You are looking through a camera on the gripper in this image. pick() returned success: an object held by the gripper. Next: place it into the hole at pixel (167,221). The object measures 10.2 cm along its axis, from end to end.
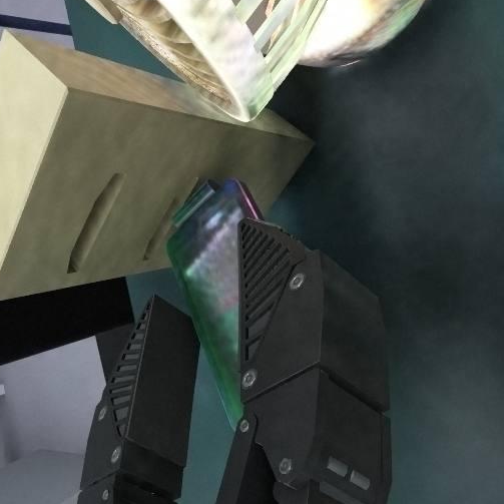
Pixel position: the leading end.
(193, 198)

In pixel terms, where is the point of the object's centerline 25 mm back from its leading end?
(211, 240)

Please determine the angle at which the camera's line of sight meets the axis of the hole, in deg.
62°

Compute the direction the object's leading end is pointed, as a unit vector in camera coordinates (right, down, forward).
[-0.30, -0.80, 0.52]

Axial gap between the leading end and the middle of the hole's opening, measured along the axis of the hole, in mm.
6.0 mm

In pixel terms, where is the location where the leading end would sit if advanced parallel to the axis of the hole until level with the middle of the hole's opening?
(185, 190)

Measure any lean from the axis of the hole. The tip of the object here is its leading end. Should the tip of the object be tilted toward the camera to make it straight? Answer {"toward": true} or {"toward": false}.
{"toward": true}

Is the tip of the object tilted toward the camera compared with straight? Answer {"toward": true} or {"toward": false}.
{"toward": false}

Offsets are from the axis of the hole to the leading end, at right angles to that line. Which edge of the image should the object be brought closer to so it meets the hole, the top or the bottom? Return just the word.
bottom

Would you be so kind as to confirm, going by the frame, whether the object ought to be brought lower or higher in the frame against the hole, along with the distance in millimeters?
Lower, 16.2 mm

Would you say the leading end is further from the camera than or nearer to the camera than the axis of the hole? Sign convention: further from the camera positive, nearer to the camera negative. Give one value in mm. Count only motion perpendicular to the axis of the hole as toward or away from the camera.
-7.9

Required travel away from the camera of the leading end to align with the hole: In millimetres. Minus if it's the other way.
7.9

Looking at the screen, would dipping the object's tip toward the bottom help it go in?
Yes

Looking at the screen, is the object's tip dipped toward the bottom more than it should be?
No

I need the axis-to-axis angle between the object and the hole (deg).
22°
